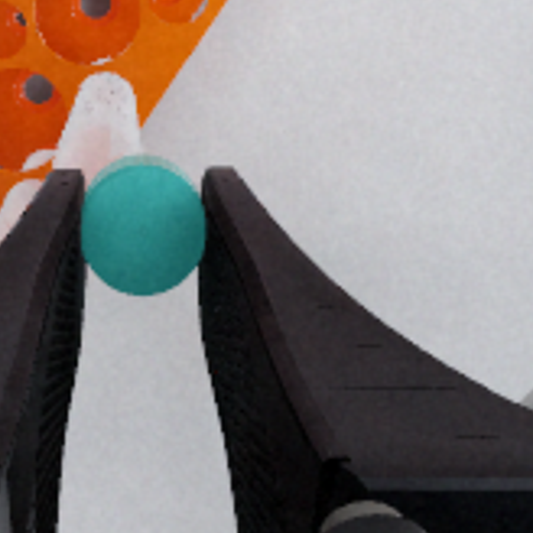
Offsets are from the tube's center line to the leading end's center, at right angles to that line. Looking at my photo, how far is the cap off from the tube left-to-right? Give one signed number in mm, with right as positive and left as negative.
+8 mm

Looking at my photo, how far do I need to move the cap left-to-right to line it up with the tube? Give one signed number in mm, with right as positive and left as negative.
-8 mm

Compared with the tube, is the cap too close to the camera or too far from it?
Too far

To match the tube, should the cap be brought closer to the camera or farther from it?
Closer

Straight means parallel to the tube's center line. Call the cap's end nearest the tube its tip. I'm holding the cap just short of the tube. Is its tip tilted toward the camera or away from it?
Away from the camera.

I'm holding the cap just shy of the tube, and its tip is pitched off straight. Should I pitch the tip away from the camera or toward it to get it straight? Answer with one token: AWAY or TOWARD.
TOWARD
